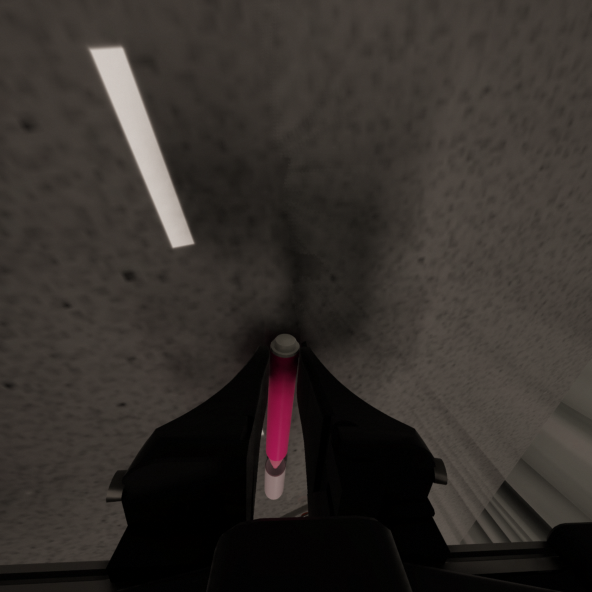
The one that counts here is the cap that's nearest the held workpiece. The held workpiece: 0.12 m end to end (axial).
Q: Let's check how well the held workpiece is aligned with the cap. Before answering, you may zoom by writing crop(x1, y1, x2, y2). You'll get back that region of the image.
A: crop(220, 430, 320, 530)
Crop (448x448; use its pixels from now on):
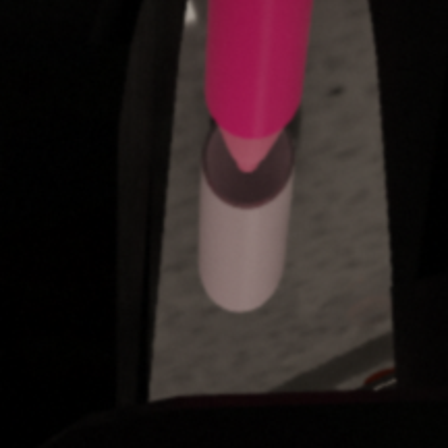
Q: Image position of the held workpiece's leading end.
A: (247, 163)
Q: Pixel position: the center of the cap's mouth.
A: (248, 154)
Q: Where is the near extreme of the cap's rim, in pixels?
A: (245, 204)
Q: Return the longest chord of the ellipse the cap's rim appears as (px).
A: 95 px
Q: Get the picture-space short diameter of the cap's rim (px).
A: 83 px
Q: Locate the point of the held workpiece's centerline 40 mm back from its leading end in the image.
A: (259, 18)
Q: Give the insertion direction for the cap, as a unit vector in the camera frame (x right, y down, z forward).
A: [-0.08, 0.89, 0.44]
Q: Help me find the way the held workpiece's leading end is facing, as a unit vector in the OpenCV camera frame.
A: [-0.09, 0.89, 0.44]
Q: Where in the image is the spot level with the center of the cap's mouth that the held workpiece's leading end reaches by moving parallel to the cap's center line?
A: (247, 167)
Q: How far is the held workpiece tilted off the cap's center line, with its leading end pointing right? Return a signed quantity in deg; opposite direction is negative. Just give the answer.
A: 0
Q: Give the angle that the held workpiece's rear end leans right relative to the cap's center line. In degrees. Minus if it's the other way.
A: 0
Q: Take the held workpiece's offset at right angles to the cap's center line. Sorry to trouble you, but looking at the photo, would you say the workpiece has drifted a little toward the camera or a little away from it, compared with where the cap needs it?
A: toward
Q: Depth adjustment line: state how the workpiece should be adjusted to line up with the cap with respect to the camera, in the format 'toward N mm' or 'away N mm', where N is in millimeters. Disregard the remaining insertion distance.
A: away 2.0 mm
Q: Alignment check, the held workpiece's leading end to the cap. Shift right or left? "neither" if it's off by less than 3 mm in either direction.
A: neither
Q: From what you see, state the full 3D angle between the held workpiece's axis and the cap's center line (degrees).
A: 0°
